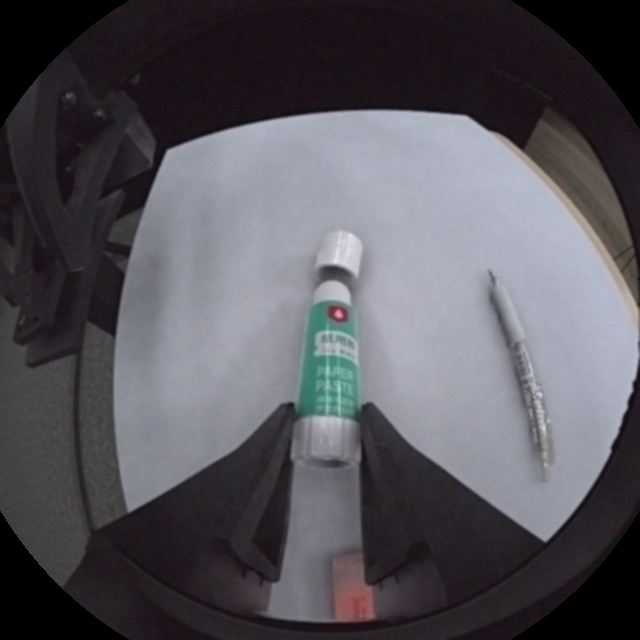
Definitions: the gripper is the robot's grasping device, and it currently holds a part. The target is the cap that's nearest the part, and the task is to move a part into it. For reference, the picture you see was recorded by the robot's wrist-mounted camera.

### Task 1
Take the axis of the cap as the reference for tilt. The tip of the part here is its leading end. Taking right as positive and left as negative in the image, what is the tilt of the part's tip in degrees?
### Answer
-7.1°
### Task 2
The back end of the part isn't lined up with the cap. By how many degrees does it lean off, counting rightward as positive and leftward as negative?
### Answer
+7.1°
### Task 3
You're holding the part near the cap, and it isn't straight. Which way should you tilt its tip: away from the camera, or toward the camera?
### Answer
toward
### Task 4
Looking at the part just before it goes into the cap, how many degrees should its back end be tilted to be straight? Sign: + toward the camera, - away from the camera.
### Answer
-19.3°
